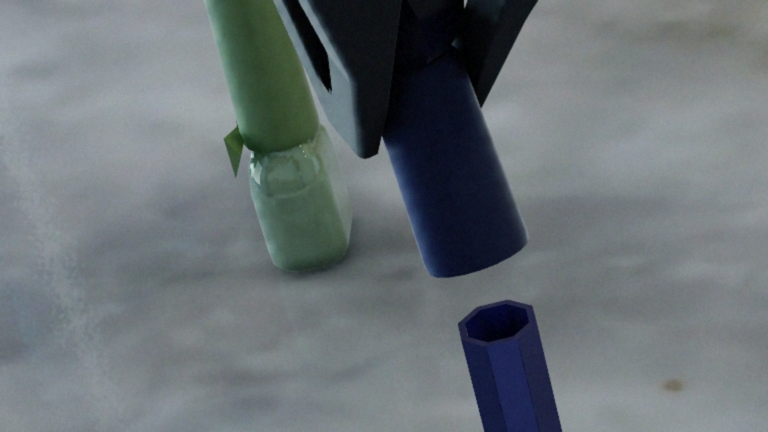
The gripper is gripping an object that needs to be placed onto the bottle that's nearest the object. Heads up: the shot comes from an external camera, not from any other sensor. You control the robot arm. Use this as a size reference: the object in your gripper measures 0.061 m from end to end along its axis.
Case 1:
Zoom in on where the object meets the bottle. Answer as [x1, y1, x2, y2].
[240, 0, 670, 430]
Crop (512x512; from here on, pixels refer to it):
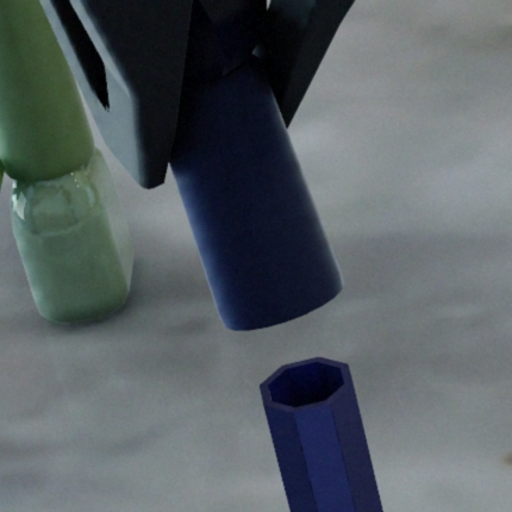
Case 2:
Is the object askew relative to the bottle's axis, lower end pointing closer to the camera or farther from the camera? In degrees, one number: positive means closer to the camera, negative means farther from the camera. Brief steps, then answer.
If it were straight, the object would be seen about 60° from end-on
It's seen about 73° from end-on
Its tail end leans 73 - 60 = 13° farther from the camera, so its lower end points closer to the camera
=> 13
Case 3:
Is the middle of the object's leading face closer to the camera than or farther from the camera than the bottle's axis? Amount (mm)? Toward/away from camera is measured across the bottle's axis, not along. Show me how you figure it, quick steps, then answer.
Lower end at (283, 303), bottle at (305, 383)
Gap along the axis ≈ 15.4 mm
Pushed straight on, it lands at (304, 382)
Its miss has a component of 1.6 px farther from the camera
Scale that way ≈ 3.26 px/mm
Offset = 1.6 / 3.26 = 0.5 mm
=> 0.5 mm farther
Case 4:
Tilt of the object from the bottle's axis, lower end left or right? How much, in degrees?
5° right
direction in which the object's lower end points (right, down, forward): [0.33, 0.91, 0.26]
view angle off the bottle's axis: 58°
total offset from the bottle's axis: 0.5 mm
